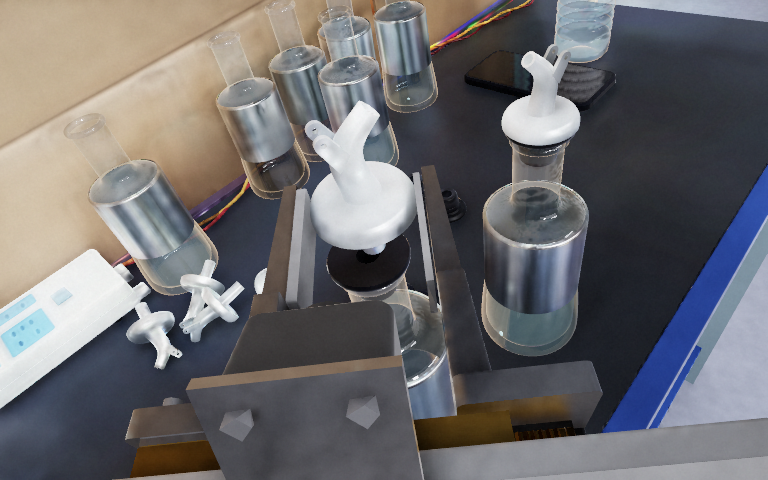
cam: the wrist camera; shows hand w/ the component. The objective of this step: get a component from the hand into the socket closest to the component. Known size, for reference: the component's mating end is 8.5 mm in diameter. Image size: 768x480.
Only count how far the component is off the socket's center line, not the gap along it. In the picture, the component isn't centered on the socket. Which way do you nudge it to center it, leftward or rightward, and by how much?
Leftward, 3.0 mm

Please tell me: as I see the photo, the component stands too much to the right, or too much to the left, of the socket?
Too much to the right

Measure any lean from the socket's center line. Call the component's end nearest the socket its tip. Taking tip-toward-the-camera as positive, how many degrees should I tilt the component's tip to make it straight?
3.9 degrees

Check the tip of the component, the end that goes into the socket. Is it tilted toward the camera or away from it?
Away from it

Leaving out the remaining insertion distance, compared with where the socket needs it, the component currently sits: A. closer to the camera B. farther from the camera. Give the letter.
A
